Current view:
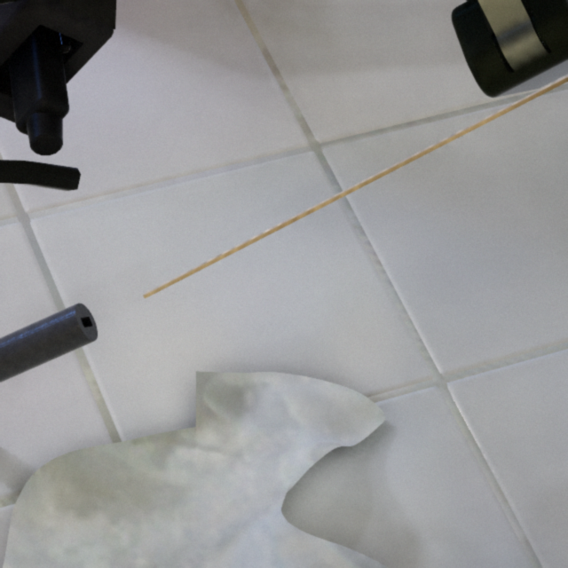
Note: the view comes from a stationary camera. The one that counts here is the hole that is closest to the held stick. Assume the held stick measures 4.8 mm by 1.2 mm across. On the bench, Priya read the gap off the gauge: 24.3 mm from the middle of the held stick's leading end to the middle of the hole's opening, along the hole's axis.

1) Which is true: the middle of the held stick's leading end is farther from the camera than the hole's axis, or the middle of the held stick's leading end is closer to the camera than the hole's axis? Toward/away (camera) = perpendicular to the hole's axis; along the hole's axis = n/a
closer

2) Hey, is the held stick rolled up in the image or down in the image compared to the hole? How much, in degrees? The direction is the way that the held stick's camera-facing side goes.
Unclear from this view: probably between 10° up and 19° down. I'd look again from closer, or from another side.
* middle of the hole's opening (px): [86, 322]
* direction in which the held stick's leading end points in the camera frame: [-0.84, 0.42, 0.34]
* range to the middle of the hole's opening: 69.5 cm
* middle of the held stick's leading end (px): [145, 295]
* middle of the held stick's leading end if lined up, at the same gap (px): [155, 291]
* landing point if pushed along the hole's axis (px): [76, 326]

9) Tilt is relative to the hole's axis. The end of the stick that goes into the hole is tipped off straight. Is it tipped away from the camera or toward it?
away
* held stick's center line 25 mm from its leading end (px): [215, 259]
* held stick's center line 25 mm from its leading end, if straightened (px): [218, 263]

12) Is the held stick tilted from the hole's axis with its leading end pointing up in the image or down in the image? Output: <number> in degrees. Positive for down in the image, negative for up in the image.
3
